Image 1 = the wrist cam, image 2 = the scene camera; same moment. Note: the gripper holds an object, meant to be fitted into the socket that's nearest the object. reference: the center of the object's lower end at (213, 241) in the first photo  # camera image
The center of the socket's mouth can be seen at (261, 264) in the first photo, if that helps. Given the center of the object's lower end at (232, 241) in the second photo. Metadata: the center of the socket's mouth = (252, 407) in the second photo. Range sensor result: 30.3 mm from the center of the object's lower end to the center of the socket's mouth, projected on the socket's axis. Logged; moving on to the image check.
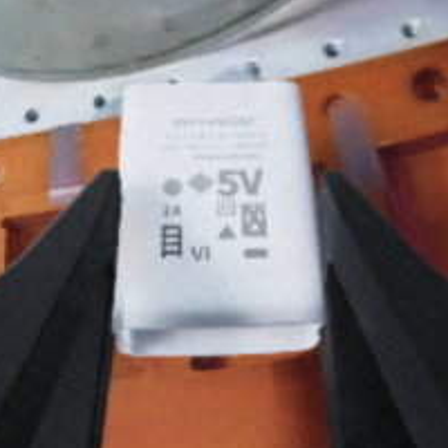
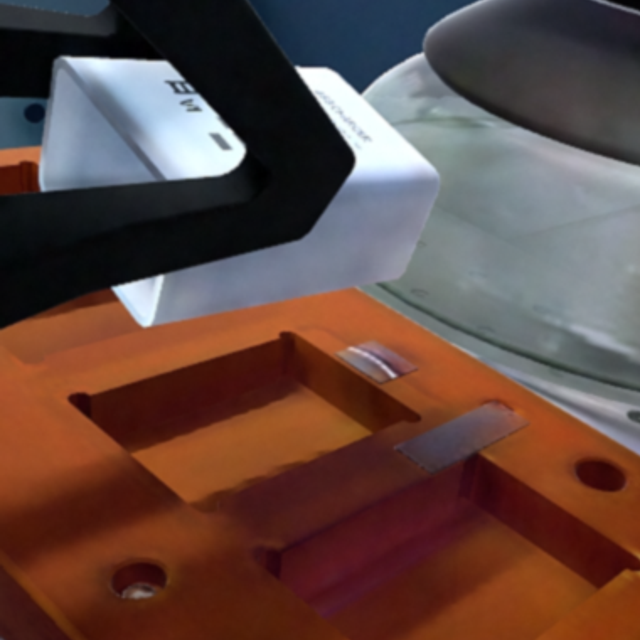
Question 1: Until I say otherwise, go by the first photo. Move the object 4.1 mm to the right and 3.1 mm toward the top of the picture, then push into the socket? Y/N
No. Tilt the object's tail end 15 degrees to the left and 2 degrees toward the bottom of the picture, pivoting on its leading end. Roll it 4 degrees anticlockwise, as seen from its tail end. Then make that move, and slide it straight in.
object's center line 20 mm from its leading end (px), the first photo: (216, 200)
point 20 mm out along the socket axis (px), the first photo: (244, 239)
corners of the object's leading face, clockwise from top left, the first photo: (132, 140), (287, 137), (308, 350), (126, 355)
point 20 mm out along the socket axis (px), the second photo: (259, 306)
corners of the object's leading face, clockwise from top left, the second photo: (38, 191), (295, 172), (401, 284), (146, 334)
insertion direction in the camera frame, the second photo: [-0.20, 0.85, 0.49]
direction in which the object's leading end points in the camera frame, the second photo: [-0.40, 0.71, 0.58]
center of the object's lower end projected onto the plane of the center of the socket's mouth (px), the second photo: (224, 400)
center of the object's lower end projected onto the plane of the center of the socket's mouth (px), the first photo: (244, 278)
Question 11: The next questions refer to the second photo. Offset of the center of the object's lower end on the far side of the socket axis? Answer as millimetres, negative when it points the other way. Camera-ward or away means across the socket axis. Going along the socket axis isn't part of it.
+1.8
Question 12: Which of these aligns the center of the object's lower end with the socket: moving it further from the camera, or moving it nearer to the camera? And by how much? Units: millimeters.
nearer, 1.8 mm
